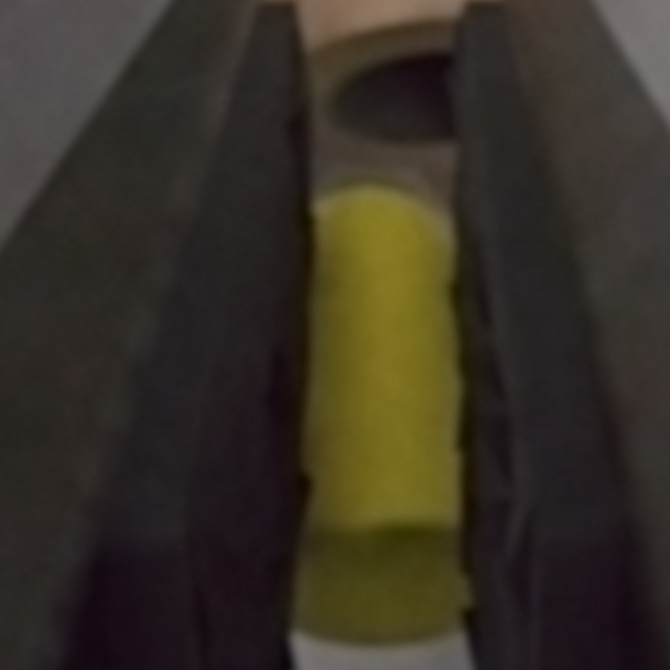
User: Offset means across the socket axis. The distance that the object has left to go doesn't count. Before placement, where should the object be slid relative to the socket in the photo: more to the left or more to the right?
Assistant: It should be slid more to the right.
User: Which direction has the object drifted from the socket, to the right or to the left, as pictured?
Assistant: It has drifted to the left.
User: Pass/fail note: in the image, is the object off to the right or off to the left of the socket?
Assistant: Off to the left
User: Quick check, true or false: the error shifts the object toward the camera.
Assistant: False
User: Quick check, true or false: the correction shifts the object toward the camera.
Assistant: True
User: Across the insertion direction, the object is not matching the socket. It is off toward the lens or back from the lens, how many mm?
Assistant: Back from the lens, 1.0 mm.
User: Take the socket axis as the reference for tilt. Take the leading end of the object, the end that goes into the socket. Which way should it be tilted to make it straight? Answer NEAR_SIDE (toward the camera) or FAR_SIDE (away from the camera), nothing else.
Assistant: NEAR_SIDE
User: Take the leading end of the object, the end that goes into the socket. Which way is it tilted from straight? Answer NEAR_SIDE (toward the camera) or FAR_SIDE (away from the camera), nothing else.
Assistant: FAR_SIDE
